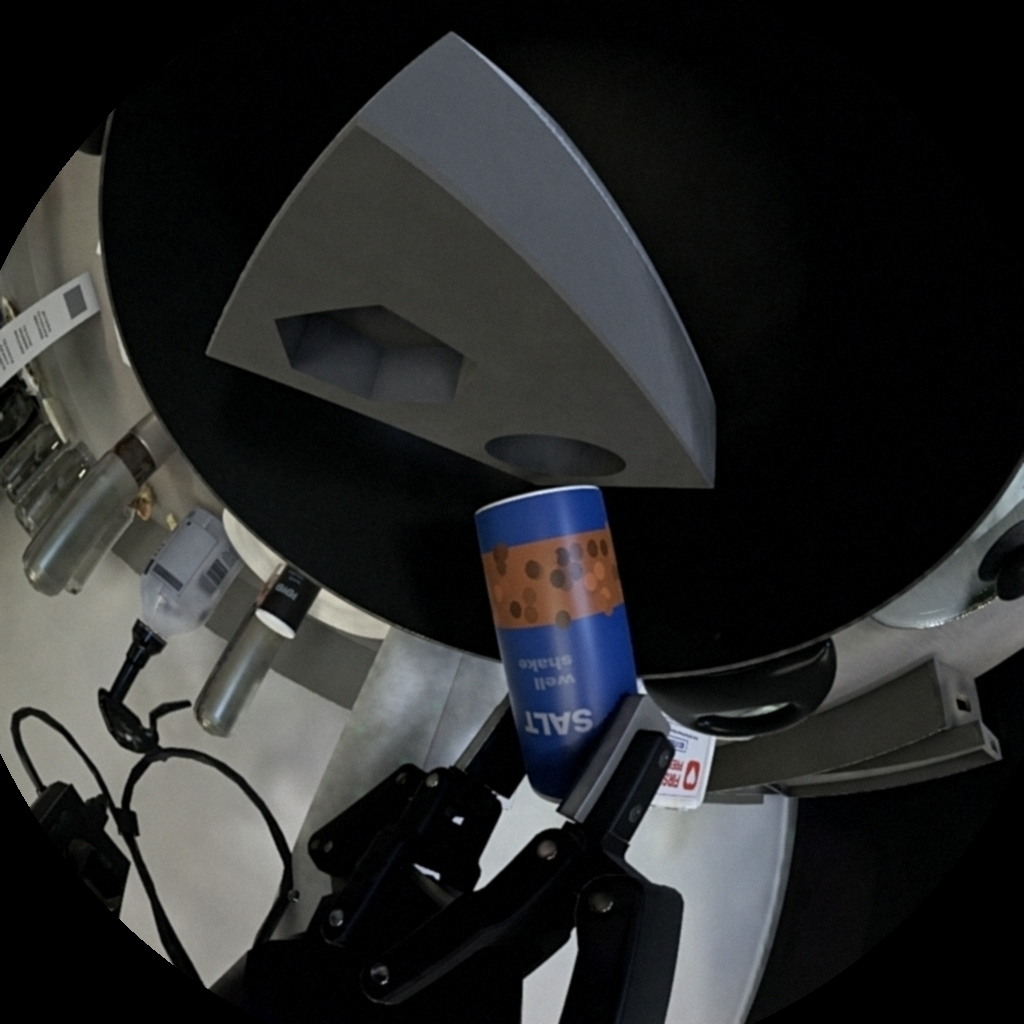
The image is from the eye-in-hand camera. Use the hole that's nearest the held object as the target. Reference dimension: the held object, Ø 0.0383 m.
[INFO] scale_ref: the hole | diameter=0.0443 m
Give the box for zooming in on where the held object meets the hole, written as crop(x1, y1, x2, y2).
crop(260, 370, 800, 910)
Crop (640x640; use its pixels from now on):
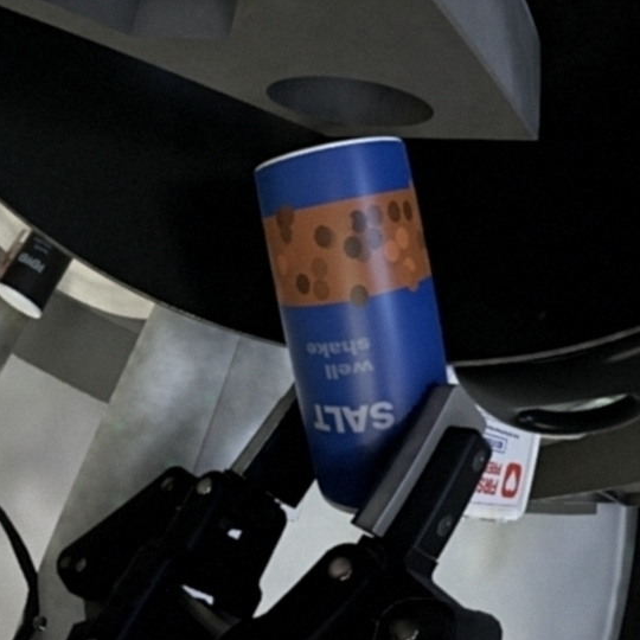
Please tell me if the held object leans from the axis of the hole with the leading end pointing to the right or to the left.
left
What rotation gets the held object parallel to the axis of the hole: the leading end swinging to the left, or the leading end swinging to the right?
right
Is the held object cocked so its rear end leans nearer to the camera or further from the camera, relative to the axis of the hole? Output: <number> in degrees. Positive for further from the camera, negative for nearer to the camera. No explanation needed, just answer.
0
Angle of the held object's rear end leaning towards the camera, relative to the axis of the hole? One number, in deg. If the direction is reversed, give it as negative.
0
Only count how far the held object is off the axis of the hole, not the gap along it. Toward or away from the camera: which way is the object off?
Toward the camera
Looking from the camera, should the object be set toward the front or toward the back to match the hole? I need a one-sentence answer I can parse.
It should be set toward the back.
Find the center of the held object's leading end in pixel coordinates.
[328, 156]
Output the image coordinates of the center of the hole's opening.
[349, 105]
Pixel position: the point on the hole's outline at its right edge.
[431, 117]
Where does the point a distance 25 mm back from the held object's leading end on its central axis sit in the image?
[348, 254]
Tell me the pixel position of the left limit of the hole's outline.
[266, 94]
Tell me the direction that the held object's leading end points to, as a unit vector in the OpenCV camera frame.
[-0.19, -0.97, 0.14]
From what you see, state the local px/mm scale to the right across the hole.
3.8
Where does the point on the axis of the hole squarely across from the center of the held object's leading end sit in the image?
[341, 159]
